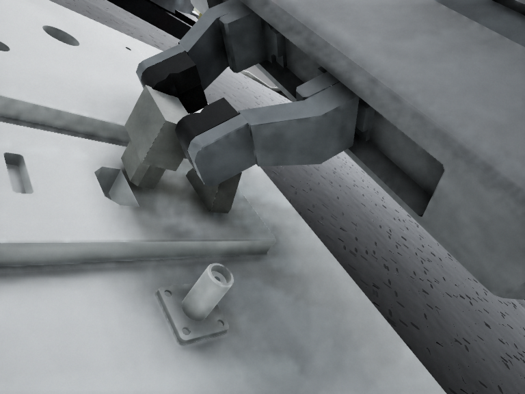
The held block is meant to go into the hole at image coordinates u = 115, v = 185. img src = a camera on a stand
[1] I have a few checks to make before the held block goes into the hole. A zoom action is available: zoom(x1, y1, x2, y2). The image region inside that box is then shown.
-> zoom(60, 100, 200, 240)
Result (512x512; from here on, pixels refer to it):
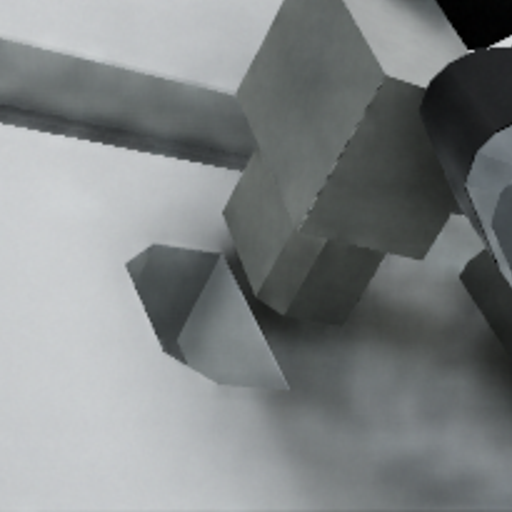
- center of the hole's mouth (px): (201, 311)
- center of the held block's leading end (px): (279, 262)
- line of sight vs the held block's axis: 60°
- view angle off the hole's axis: 57°
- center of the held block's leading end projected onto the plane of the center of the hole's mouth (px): (266, 284)

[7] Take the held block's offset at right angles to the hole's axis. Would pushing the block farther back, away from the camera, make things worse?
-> Yes

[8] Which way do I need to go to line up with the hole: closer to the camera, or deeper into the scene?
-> Closer to the camera.
